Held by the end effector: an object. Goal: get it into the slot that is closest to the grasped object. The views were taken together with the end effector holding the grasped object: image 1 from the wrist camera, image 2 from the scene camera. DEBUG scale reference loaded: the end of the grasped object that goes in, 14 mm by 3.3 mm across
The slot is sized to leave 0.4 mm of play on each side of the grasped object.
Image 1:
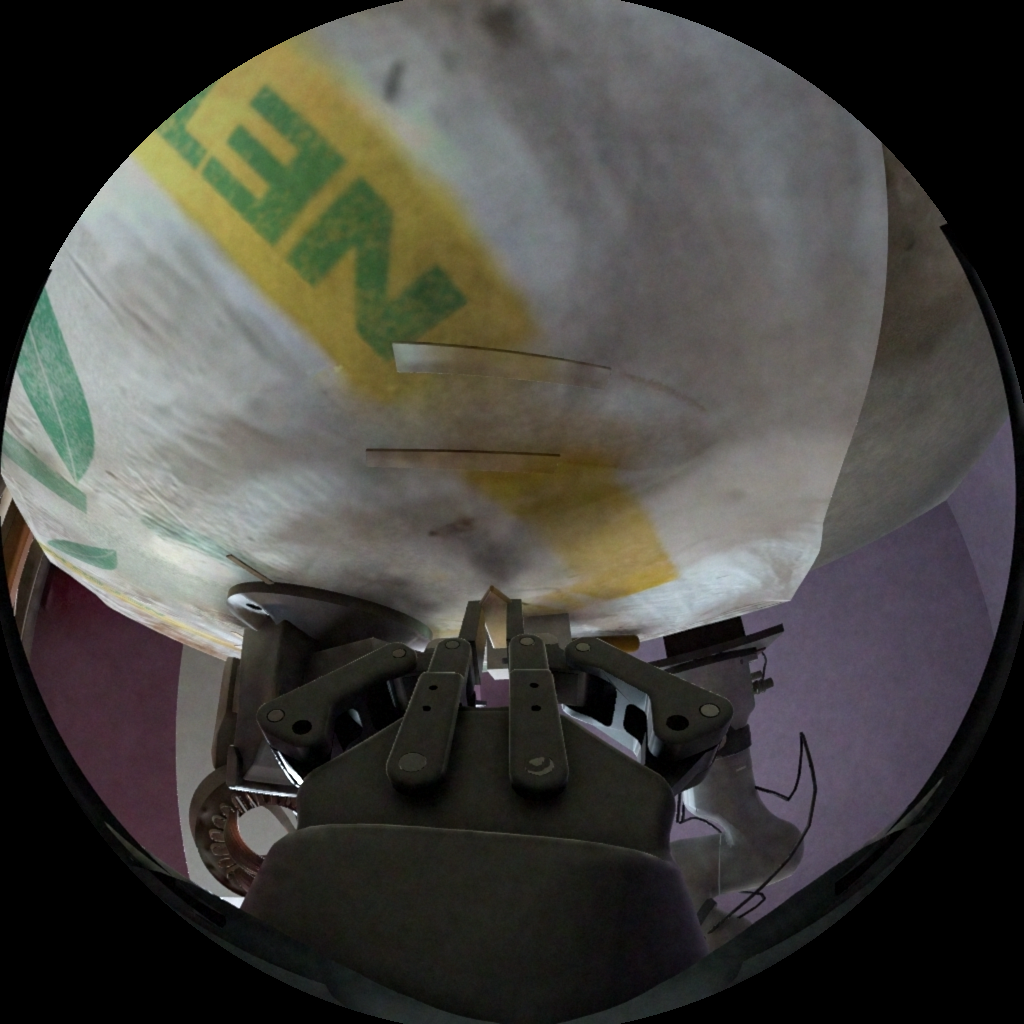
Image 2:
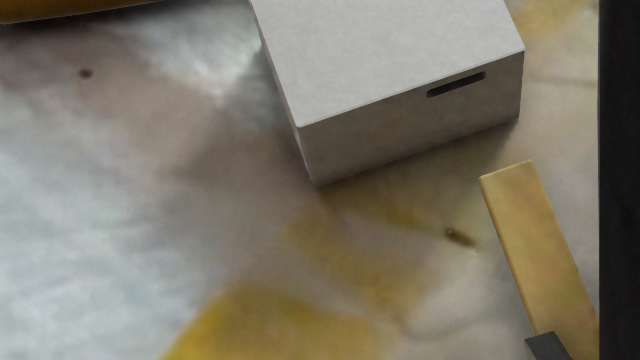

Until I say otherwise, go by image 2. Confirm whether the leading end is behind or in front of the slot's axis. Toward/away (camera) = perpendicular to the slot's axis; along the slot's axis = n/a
behind
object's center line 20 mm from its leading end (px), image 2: (535,247)
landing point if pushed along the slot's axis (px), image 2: (469,89)
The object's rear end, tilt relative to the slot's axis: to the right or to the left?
left
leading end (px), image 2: (503,168)
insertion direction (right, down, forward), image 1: [0.07, 0.57, 0.82]
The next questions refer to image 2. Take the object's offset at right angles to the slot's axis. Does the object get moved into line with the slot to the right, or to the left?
left
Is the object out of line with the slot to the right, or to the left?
right
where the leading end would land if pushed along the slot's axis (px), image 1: (507,653)
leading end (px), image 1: (504,645)
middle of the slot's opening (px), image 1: (513,660)
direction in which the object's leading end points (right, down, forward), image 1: [0.06, 0.64, 0.77]
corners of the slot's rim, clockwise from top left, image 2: (426,90), (486,70), (485,78), (426,99)
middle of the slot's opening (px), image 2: (456,84)
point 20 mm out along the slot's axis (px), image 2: (487,157)
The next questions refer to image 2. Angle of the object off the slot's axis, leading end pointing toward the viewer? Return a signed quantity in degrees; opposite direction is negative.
5
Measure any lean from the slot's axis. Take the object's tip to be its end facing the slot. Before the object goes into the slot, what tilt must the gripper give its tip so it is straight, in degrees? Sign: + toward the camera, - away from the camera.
-5°
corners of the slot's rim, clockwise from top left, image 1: (501,657), (524,656), (525,662), (501,664)
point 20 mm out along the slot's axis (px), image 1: (511,653)
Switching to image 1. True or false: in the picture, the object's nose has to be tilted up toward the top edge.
True
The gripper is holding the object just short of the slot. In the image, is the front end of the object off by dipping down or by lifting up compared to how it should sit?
down
